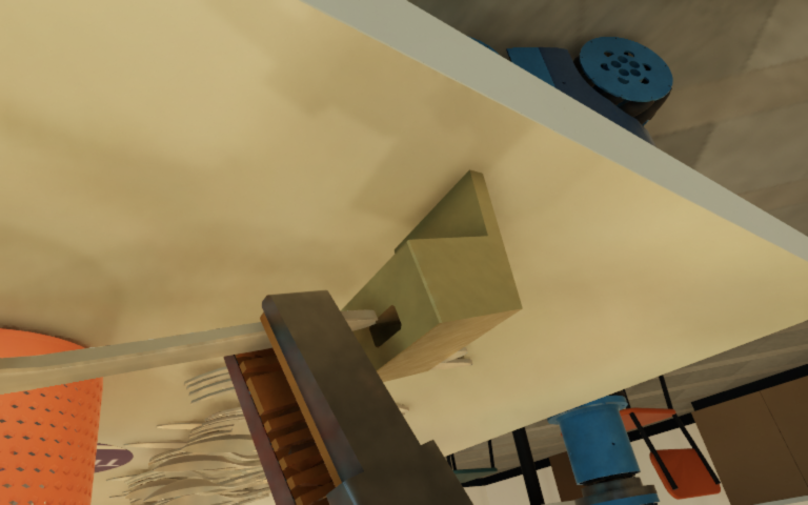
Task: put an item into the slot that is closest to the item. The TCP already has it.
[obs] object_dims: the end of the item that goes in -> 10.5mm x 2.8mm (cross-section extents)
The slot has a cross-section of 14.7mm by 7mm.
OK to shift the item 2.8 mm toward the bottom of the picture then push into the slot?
Not yet. Tilt the item's tail end 12 degrees away from the viewer, pivoting on its leading end. Twist it 2 degrees clockwise, as seen from its tail end. Then make that move, and guide it straight in.
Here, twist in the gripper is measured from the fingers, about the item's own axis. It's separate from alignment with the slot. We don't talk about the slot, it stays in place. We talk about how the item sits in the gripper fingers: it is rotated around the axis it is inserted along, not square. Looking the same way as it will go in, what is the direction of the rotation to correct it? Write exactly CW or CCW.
CCW
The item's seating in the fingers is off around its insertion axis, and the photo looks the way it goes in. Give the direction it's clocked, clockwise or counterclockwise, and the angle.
clockwise, 6°
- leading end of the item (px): (374, 317)
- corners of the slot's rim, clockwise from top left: (368, 326), (393, 303), (402, 327), (376, 349)
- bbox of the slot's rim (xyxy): [368, 303, 402, 349]
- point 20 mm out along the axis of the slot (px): (317, 338)
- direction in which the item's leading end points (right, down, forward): [0.66, -0.02, 0.75]
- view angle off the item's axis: 45 degrees
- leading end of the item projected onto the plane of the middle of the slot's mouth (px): (381, 316)
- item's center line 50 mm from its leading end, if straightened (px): (176, 348)
